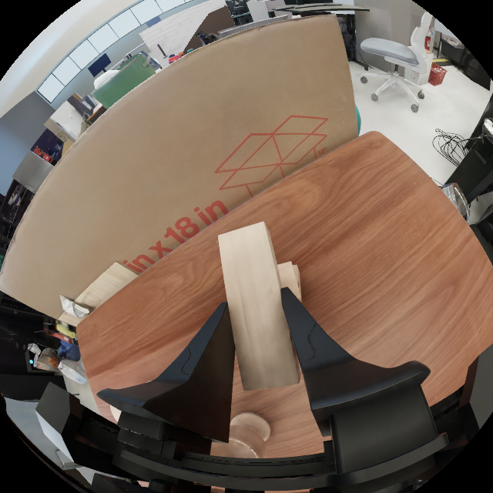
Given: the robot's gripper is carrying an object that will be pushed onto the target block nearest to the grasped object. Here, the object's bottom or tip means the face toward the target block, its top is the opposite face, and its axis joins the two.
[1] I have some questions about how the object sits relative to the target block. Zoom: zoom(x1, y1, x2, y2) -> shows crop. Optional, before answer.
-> zoom(160, 190, 370, 400)
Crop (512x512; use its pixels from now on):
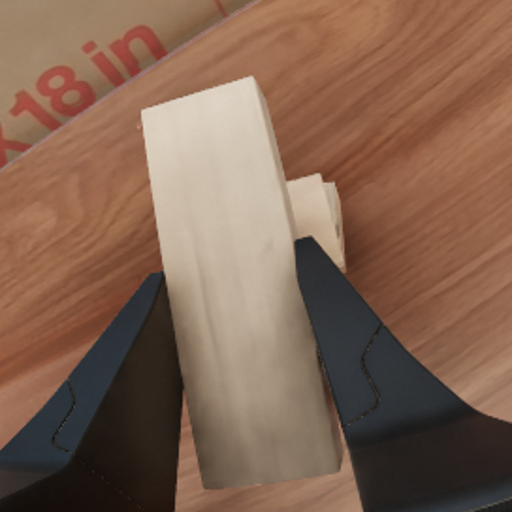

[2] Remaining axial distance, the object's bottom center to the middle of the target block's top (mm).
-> Can't tell exactly from nearly end-on: roughly 20 to 36 mm. A side view would settle it.
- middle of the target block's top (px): (285, 228)

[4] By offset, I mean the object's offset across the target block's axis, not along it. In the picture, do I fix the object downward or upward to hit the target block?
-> Fix it upward in the picture.

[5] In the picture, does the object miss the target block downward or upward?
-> It misses downward in the picture.

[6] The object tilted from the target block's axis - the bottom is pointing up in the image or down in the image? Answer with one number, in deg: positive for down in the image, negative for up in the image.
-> 0

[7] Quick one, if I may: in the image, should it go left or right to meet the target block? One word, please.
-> right

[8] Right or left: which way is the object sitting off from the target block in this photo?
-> left
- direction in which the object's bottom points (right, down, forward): [0.29, 0.33, 0.90]
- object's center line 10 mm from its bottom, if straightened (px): (236, 281)
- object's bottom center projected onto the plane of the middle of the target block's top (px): (269, 288)
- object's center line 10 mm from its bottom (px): (236, 281)
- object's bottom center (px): (246, 283)
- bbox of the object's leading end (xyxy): [162, 98, 344, 471]
